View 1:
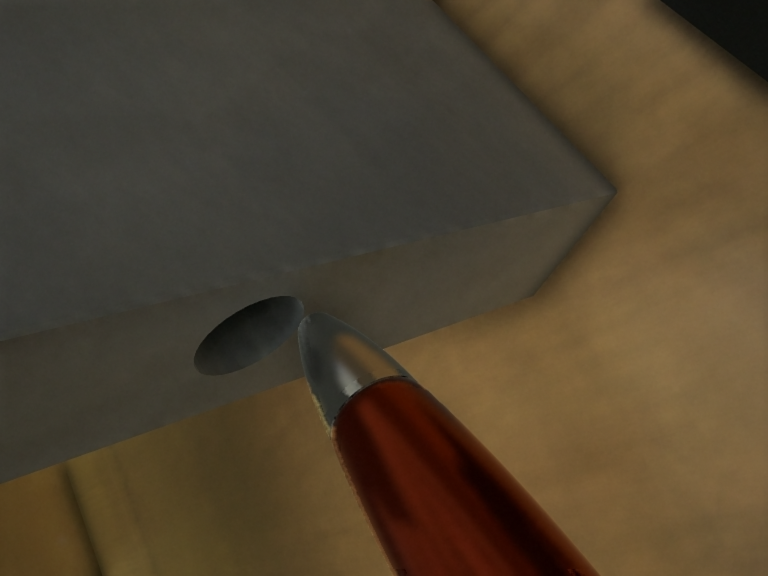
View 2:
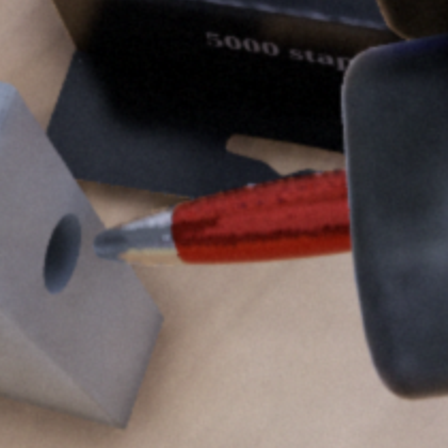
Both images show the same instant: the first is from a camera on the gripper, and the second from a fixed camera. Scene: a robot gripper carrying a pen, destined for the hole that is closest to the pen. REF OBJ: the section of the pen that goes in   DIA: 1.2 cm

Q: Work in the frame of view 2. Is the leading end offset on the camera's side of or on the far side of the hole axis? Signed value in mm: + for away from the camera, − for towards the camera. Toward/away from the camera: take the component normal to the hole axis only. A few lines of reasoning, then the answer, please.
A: View 2: leading end at (97, 246), hole at (62, 253)
View 1: leading end at (313, 324), hole at (250, 336)
Let g be the gap along the axis, d the offset away from view 2's camera, and s the offset downward in view 2
s ≈ -2.4 mm
In view 2 it looks 5.0 mm out along the axis: 0.93 g + 0.37 d = 5.0
In view 1 it looks 6.2 mm across the axis (right is positive): 0.96 d - 0.28 s = 6.2
Solving: g = 3.1 mm, d = 5.8 mm
So: +5.8

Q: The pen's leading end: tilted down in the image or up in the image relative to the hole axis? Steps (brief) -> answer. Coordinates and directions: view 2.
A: Leading end at (97, 246)
30 mm back along its center line: (273, 221)
If it were straight, that would be at (274, 290)
The difference has a component of 66.4 px up in the image
At about 6.39 px/mm, that's 66.4 / 6.39 = 10.4 mm
Its tail end leans asin(10.4 / 30) = 20° that way, so its leading end points down in the image
So: Down

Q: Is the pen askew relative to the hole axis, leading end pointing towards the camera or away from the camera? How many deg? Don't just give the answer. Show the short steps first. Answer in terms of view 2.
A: If it were straight, the pen would be seen about 70° from end-on
It's seen about 64° from end-on
Its tail end leans 70 - 64 = 6° towards the camera, so its leading end points away from the camera
So: Away, 6°
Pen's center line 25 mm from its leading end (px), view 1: (434, 495)
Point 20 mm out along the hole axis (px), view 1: (349, 493)
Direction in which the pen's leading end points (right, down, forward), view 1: [-0.47, -0.54, 0.70]
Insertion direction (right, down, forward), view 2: [-0.96, -0.23, 0.15]
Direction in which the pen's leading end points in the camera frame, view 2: [-0.96, 0.13, 0.24]
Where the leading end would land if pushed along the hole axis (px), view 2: (79, 242)
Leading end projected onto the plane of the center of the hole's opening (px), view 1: (298, 303)
